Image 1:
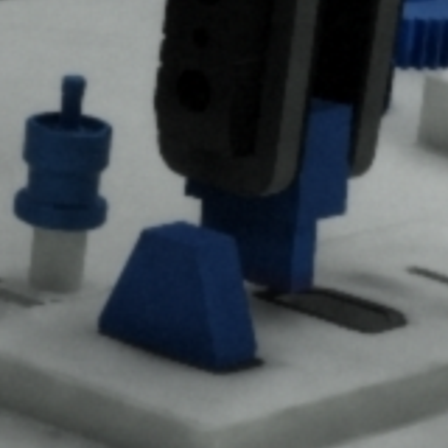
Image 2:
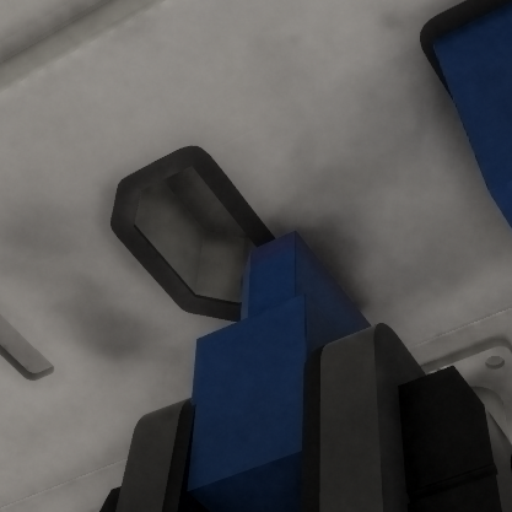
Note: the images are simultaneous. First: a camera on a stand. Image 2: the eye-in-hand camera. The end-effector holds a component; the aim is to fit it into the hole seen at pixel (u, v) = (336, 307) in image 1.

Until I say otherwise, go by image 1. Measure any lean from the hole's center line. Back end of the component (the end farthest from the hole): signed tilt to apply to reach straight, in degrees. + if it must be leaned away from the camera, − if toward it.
-2.9°
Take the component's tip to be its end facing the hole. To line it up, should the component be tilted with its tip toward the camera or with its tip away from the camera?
Tilt it 2.9° with its tip away from the camera.
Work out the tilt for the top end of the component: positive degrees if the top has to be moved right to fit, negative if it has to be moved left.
+2.4°
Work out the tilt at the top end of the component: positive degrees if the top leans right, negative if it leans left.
-2.4°
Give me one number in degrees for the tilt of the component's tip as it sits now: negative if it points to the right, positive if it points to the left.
-2.4°
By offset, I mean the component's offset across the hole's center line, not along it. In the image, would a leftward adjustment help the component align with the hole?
No
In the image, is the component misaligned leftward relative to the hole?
Yes
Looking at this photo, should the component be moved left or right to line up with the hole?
It should be moved right.
